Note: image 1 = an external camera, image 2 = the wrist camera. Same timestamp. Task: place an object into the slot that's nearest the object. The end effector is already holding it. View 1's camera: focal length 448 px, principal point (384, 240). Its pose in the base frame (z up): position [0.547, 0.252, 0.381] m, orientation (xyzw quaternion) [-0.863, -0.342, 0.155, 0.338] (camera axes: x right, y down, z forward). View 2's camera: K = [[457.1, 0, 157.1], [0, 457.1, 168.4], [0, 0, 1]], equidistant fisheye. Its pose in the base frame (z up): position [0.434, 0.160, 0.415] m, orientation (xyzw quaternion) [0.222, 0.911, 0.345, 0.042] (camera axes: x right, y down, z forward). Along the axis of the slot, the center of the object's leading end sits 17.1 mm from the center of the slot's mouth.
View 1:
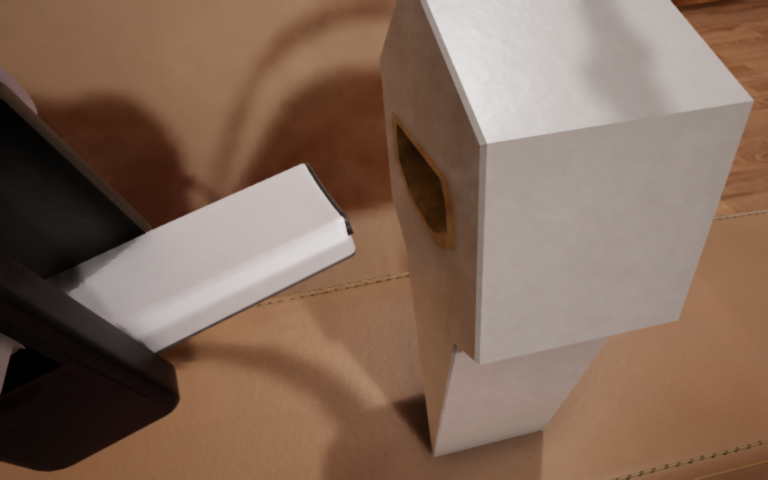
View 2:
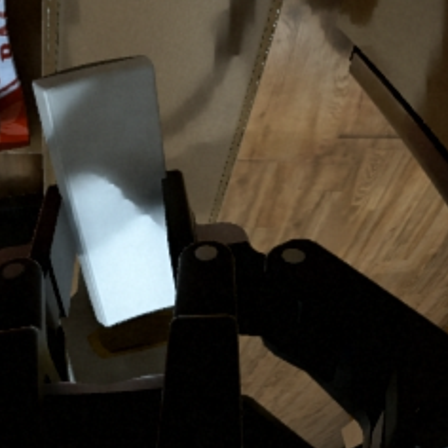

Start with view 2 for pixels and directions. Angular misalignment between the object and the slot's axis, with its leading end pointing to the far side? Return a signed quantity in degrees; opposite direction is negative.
-6
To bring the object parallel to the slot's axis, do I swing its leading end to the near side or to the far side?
Far side
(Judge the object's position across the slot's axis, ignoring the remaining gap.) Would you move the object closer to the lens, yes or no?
No
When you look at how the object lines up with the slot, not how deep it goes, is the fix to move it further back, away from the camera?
Yes
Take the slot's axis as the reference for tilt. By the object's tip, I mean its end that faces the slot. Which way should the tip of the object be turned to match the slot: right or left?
Left
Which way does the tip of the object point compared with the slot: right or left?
Right
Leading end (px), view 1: (333, 203)
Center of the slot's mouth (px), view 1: (418, 180)
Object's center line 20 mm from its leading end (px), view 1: (231, 251)
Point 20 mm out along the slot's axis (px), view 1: (316, 198)
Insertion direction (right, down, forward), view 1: [0.98, -0.18, 0.12]
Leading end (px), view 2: (139, 310)
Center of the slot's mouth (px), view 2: (143, 331)
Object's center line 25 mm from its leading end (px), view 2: (129, 260)
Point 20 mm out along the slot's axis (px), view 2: (149, 304)
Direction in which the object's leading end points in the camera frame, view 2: [0.11, 0.85, 0.52]
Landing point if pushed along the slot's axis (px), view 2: (135, 332)
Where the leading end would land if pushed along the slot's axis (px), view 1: (422, 188)
